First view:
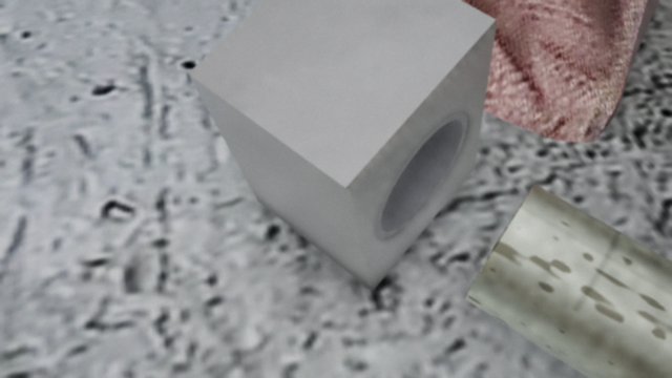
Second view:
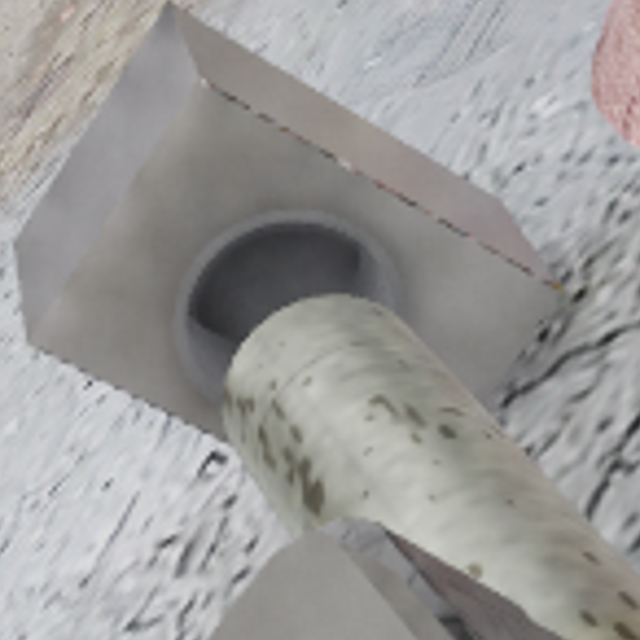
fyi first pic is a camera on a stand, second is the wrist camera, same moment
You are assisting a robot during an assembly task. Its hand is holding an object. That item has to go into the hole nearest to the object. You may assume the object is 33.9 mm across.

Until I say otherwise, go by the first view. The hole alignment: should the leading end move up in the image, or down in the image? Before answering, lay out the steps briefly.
Leading end at (499, 241), hole at (422, 177)
Gap along the axis ≈ 25.4 mm
Pushed straight in, it lands at (419, 186)
Its miss has a component of 9.4 px down in the image
Scale that way ≈ 3.78 px/mm
Offset = 9.4 / 3.78 = 2.5 mm
Answer: Up

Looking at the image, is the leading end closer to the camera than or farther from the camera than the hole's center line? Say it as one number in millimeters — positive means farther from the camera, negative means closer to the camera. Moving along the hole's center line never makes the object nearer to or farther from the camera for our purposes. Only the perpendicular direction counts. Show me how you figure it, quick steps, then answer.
The first view: leading end at (499, 241), hole at (422, 177)
The second view: leading end at (326, 394), hole at (290, 318)
Let g be the gap along the axis, d the offset away from the first view's camera, and s the offset downward in the first view
s ≈ 2.5 mm
In the first view it looks 25.1 mm out along the axis: 0.96 g + 0.27 d = 25.1
In the second view it looks 0.7 mm across the axis (right is positive): 0.85 d - 0.53 s = 0.7
Solving: g = 25.5 mm, d = 2.4 mm
Answer: 2.4

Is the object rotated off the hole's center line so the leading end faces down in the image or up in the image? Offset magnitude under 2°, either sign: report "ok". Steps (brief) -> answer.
Leading end at (499, 241)
30 mm back along its center line: (609, 307)
If it were straight, that would be at (605, 314)
The difference has a component of 7.8 px up in the image
At about 4.19 px/mm, that's 7.8 / 4.19 = 1.9 mm
Its rear end leans asin(1.9 / 30) = 4° that way, so its leading end points down in the image
Answer: Down

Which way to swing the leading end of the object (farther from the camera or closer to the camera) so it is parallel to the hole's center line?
Farther
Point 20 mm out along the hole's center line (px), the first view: (486, 220)
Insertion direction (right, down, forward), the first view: [-0.75, -0.55, 0.36]
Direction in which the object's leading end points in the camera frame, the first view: [-0.82, -0.51, 0.26]
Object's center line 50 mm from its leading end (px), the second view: (425, 521)
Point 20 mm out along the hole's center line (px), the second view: (309, 365)
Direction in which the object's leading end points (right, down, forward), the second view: [-0.40, -0.33, 0.85]
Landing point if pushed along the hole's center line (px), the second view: (301, 334)
